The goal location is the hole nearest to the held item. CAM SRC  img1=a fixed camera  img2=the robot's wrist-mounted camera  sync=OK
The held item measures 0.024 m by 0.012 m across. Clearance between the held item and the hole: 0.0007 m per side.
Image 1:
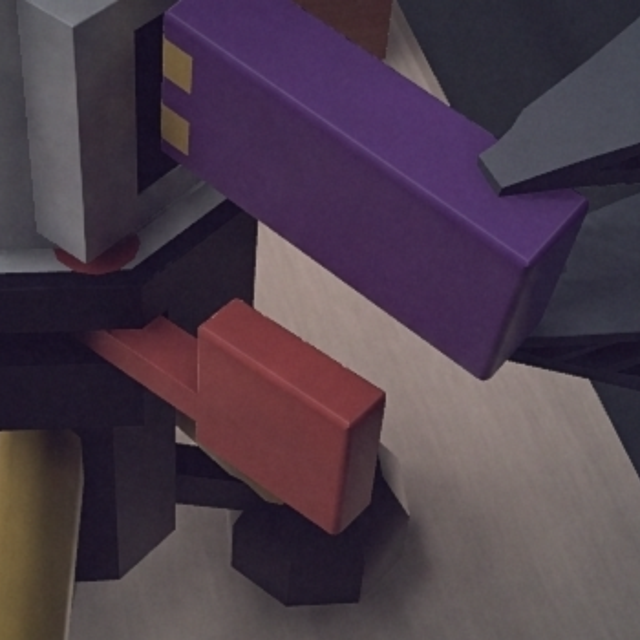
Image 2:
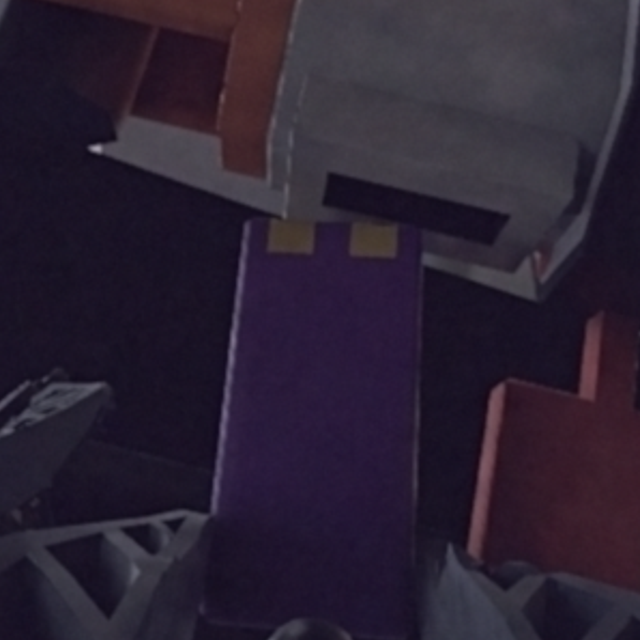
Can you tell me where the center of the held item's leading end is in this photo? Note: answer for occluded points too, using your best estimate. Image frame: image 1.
(191, 56)
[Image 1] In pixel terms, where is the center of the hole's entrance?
(173, 93)
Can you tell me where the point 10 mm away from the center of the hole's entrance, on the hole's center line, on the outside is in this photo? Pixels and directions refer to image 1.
(235, 128)
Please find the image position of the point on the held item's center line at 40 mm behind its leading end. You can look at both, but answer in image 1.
(469, 250)
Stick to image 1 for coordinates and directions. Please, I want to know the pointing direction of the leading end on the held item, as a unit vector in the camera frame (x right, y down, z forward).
[-0.78, -0.57, 0.27]
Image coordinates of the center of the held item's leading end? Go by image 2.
(336, 235)
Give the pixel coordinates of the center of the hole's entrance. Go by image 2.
(412, 210)
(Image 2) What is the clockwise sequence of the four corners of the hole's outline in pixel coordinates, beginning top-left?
(326, 170), (513, 214), (492, 247), (320, 206)
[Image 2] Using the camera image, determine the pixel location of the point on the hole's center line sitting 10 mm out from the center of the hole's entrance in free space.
(399, 278)
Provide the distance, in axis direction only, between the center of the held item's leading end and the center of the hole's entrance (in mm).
5 mm
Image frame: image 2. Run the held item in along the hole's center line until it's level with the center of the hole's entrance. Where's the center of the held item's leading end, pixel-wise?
(344, 200)
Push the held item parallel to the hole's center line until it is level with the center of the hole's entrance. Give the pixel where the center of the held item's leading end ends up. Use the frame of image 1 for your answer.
(158, 37)
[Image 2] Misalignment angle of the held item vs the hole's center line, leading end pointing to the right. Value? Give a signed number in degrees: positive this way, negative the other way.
-9
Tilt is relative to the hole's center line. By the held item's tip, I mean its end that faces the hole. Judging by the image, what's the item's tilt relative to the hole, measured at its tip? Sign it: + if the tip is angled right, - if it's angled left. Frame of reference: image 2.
-9°
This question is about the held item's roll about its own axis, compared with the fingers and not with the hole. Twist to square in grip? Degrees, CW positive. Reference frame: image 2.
+8°
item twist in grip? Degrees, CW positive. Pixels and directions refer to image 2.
-8°
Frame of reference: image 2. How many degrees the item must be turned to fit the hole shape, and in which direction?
8° clockwise
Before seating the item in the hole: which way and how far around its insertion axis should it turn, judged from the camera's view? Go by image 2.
clockwise 8°
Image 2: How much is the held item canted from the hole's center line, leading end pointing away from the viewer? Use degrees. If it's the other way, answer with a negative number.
1
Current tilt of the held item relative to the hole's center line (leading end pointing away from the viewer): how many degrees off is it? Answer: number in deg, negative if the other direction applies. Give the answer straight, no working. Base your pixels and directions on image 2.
1
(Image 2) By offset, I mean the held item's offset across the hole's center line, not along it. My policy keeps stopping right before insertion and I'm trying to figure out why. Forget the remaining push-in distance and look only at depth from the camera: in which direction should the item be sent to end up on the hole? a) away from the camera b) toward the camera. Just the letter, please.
b
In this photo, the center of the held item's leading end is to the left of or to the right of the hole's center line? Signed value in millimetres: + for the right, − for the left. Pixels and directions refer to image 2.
-10
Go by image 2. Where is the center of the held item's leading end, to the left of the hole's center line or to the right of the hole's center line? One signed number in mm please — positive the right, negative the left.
-10
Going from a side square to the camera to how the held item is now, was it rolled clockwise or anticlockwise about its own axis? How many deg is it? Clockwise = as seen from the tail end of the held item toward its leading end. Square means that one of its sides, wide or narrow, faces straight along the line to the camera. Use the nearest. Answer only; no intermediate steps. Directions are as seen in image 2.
anticlockwise, 5 degrees
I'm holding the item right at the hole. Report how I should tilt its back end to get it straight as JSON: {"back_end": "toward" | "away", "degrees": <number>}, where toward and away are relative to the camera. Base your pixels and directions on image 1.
{"back_end": "toward", "degrees": 7}
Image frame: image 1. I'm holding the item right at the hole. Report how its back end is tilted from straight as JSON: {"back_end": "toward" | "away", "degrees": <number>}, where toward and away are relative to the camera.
{"back_end": "away", "degrees": 7}
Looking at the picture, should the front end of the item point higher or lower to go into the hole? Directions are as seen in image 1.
lower
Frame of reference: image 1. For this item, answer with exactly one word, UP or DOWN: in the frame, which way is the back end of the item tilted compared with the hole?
DOWN
